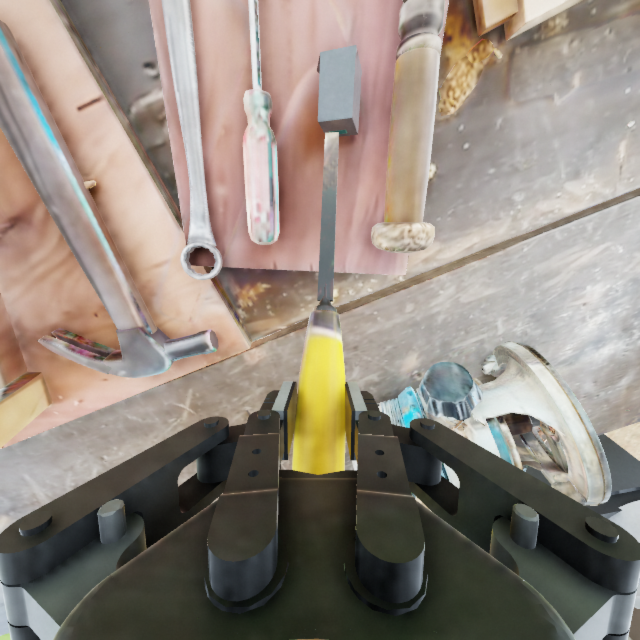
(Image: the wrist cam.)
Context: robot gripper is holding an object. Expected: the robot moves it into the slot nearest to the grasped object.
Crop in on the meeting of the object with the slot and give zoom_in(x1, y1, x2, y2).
zoom_in(280, 110, 380, 210)
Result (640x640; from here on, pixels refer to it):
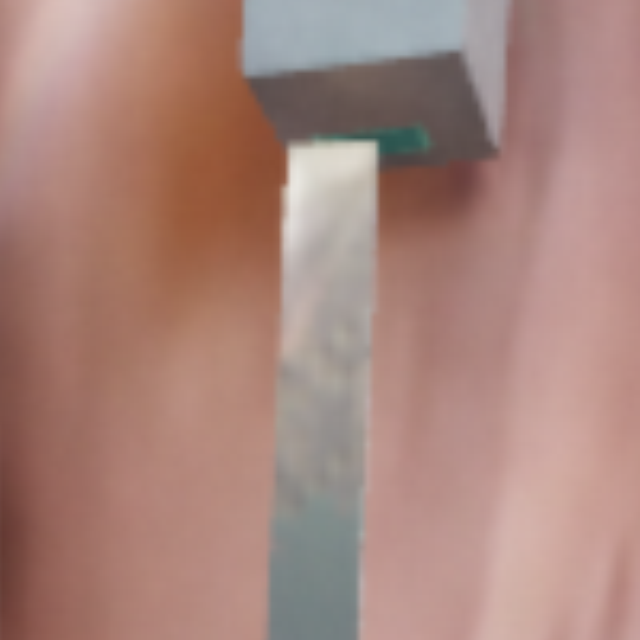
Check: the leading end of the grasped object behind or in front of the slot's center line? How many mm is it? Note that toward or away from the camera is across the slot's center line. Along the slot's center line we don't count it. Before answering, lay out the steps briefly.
Leading end at [333, 146], slot at [372, 143]
Gap along the axis ≈ 4.1 mm
Pushed straight in, it lands at [335, 100]
Its miss has a component of 41.9 px toward the viewer
Scale that way ≈ 5.3 px/mm
Offset = 41.9 / 5.3 = 7.9 mm
Answer: 7.9 mm in front
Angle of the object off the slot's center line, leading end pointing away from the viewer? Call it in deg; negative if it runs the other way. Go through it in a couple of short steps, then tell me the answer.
If it were straight, the object would be seen about 65° from end-on
It's seen about 46° from end-on
Its back end leans 65 - 46 = 19° toward the viewer, so its leading end points away from the viewer
Answer: 19
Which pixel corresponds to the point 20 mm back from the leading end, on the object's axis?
[326, 326]
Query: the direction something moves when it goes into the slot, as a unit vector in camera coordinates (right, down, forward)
[0.04, -0.99, -0.14]
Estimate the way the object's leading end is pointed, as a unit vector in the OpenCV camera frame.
[0.04, -0.98, 0.18]
